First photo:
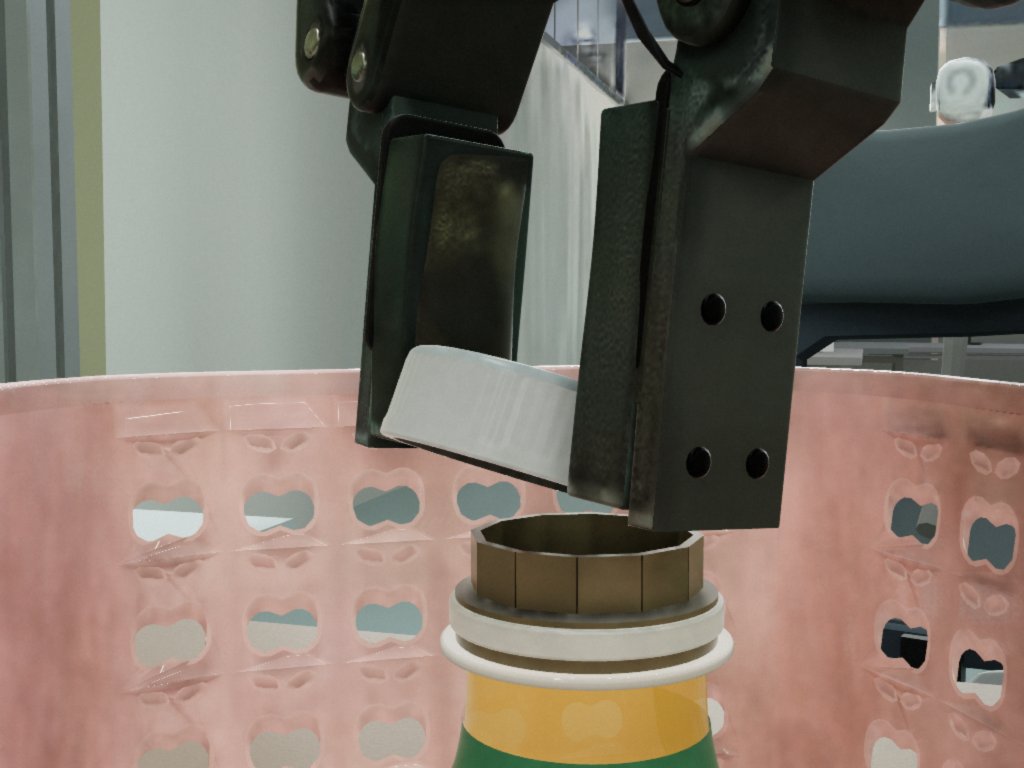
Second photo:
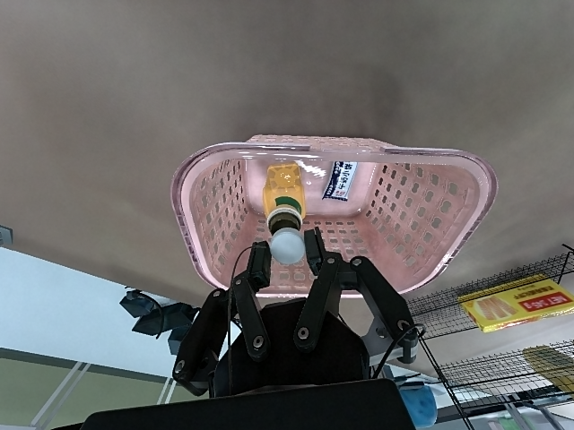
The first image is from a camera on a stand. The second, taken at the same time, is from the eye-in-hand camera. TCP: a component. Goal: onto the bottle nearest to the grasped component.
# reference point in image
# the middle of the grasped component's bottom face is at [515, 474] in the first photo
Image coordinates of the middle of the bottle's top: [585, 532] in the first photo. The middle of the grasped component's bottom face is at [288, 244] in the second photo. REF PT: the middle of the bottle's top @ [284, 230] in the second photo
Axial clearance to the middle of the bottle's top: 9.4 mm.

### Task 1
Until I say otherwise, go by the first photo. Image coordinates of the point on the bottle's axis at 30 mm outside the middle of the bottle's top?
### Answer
[586, 323]
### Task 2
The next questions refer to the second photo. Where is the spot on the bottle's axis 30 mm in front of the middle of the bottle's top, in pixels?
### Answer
[284, 249]
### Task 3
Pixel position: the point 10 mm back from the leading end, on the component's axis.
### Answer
[287, 247]
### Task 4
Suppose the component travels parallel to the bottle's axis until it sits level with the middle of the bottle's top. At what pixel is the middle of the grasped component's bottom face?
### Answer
[288, 238]
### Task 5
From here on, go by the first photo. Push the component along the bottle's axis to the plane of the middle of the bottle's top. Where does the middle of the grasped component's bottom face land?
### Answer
[515, 542]
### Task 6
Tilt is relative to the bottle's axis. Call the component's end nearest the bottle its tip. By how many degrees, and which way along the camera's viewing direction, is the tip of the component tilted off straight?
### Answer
11° toward the camera
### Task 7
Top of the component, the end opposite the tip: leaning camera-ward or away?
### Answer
Away
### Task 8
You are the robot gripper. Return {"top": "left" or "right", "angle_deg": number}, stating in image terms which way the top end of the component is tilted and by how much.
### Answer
{"top": "right", "angle_deg": 16}
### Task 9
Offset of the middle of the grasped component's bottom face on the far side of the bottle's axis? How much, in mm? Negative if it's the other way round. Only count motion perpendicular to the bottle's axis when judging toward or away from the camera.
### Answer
-7.5
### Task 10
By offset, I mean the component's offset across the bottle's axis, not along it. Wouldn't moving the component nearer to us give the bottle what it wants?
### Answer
No
